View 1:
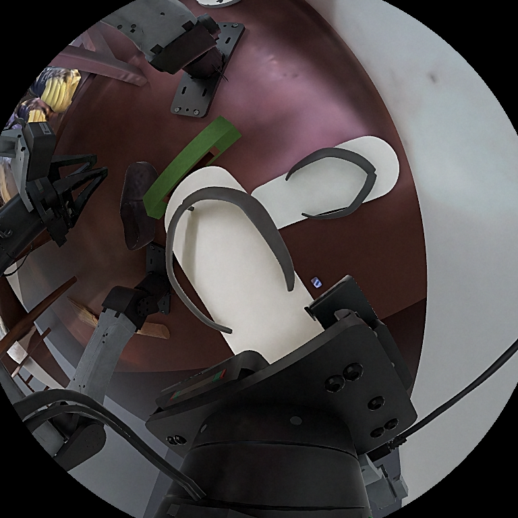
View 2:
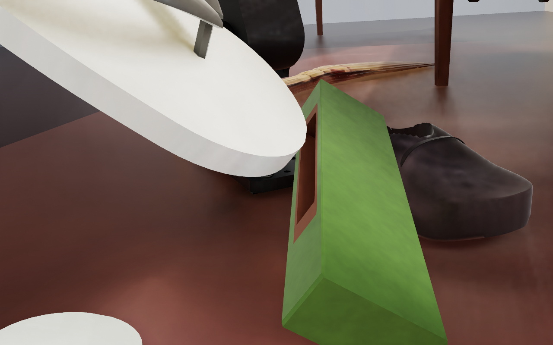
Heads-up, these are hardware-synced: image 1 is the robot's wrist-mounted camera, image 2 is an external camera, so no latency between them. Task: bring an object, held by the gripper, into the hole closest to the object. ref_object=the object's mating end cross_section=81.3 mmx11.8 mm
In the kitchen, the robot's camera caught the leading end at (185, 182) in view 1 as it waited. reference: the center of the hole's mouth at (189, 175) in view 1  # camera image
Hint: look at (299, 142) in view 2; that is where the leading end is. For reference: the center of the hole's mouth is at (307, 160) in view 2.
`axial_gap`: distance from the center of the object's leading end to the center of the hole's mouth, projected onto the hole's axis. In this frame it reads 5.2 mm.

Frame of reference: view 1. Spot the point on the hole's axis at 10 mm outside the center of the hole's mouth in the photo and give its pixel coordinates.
(192, 179)
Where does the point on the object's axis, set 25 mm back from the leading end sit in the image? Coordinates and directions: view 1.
(191, 193)
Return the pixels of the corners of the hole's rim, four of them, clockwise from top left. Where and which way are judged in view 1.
(209, 151), (214, 156), (173, 199), (166, 196)
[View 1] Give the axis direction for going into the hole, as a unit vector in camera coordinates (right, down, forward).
[-0.53, -0.78, 0.32]
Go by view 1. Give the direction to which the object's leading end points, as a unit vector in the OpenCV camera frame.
[-0.53, -0.75, 0.40]
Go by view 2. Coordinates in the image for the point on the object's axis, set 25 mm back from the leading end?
(250, 111)
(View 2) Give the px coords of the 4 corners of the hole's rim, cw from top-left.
(315, 111), (314, 200), (295, 226), (302, 131)
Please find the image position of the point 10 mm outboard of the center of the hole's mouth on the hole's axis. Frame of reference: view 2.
(286, 148)
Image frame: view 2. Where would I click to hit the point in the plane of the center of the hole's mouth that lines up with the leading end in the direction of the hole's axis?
(309, 148)
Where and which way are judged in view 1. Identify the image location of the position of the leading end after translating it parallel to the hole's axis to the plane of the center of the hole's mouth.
(184, 180)
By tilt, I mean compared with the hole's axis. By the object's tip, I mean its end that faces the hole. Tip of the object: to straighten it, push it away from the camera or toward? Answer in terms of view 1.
Toward
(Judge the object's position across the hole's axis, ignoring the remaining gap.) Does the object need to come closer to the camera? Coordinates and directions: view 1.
Yes.
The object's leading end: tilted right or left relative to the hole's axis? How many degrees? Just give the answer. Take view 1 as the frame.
0°
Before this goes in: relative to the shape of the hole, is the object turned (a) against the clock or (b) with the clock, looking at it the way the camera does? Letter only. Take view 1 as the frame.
b
